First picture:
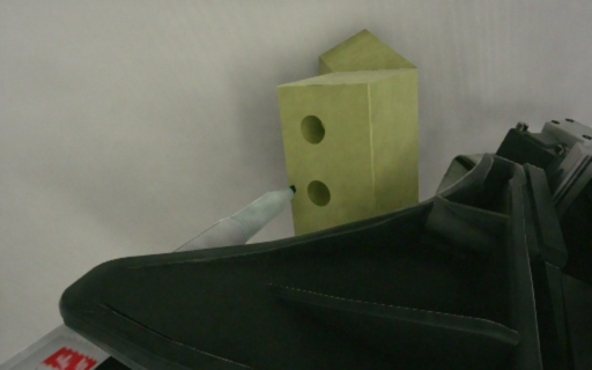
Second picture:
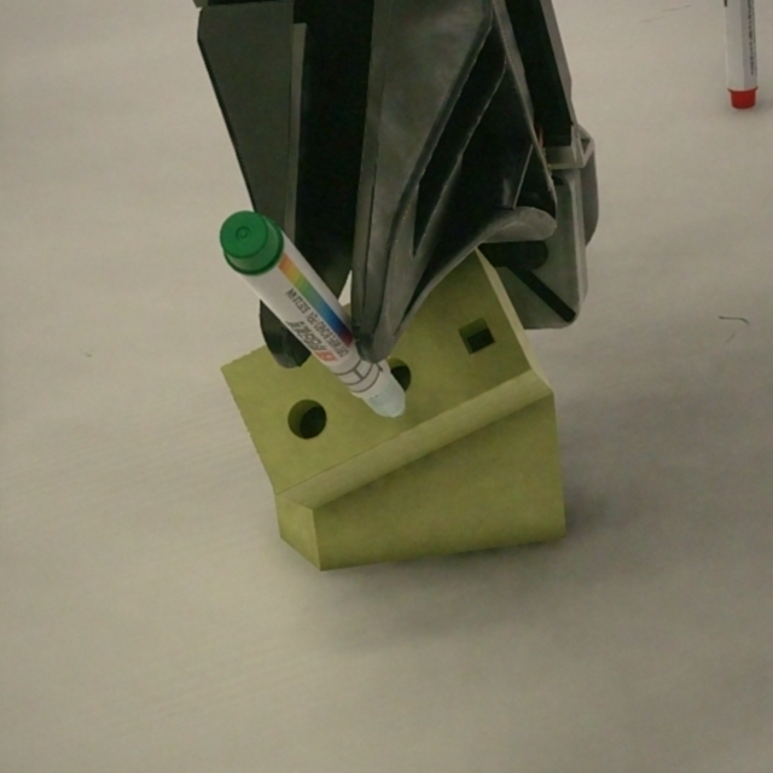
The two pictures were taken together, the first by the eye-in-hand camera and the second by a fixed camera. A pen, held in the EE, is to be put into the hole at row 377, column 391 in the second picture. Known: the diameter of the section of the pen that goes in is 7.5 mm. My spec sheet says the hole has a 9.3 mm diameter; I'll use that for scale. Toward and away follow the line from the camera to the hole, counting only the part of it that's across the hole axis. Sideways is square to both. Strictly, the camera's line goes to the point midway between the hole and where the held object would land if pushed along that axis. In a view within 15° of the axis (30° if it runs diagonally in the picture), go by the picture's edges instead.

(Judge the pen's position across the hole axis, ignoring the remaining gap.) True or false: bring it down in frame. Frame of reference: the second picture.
False

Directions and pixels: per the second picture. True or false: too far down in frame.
True

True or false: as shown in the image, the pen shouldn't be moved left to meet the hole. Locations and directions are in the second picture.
False

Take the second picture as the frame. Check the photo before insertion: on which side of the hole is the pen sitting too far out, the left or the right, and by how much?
The right, 2.2 mm

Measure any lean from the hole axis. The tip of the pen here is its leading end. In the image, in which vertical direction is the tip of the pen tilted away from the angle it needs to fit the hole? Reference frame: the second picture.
Down

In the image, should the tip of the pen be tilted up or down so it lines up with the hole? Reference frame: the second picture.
up

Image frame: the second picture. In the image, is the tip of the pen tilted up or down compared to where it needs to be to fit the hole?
down
